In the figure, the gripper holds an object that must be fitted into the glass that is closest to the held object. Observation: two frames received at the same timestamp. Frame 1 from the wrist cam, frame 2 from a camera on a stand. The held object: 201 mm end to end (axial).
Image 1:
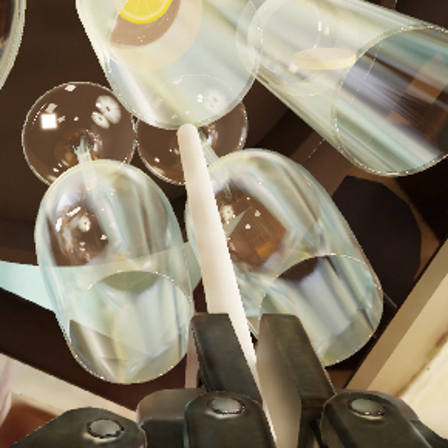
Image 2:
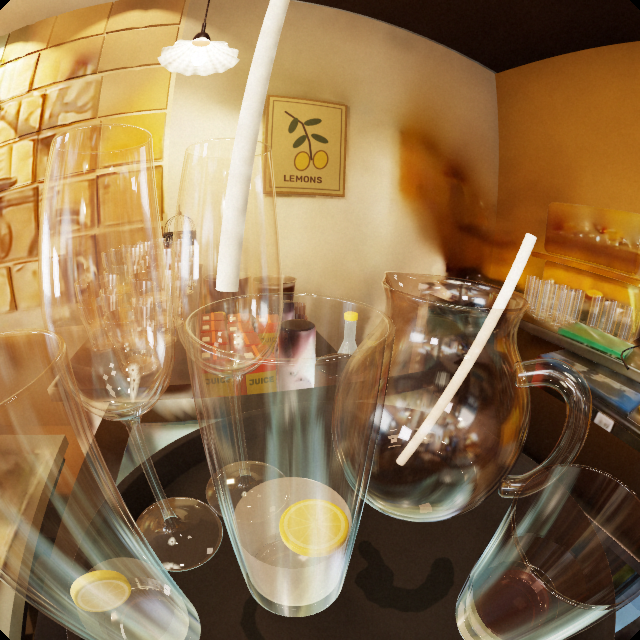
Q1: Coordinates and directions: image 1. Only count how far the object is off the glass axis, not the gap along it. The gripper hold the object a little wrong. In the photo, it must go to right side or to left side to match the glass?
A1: Left side

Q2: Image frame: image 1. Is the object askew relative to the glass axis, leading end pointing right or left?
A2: right

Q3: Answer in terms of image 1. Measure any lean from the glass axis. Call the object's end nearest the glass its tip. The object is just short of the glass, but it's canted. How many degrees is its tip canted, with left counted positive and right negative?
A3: -8°

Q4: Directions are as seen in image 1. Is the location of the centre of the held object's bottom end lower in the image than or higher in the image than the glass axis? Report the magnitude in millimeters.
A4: 30.7 mm lower

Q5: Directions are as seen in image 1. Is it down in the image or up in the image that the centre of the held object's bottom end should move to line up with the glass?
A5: up

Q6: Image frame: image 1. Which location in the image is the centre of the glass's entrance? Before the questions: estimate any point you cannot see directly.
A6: (183, 51)

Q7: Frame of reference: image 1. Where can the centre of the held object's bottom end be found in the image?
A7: (187, 133)

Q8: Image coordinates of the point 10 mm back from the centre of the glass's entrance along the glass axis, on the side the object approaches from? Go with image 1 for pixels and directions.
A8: (189, 56)

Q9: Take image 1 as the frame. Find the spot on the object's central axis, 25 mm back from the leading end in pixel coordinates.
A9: (191, 152)

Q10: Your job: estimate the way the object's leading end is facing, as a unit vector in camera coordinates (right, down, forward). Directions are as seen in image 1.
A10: [0.05, -0.44, 0.90]

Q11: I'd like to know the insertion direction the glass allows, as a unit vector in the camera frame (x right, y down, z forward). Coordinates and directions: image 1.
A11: [-0.10, -0.44, 0.89]

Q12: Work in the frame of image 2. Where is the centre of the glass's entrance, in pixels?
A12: (289, 317)

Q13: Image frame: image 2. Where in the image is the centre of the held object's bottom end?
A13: (226, 290)

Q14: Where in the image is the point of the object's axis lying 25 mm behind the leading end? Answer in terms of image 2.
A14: (234, 218)

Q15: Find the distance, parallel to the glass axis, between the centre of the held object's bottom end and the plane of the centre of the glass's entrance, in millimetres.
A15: 2.9 mm

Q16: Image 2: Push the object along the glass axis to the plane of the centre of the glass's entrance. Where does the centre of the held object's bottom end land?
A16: (227, 298)

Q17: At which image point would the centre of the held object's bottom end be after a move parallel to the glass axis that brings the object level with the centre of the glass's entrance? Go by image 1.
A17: (185, 131)

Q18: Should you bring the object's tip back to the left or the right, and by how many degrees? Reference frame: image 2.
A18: The right, 7°

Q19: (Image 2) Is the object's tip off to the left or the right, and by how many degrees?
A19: The left, 7°

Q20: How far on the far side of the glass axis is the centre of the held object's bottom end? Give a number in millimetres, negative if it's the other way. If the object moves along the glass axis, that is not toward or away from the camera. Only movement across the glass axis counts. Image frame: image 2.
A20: 23.8
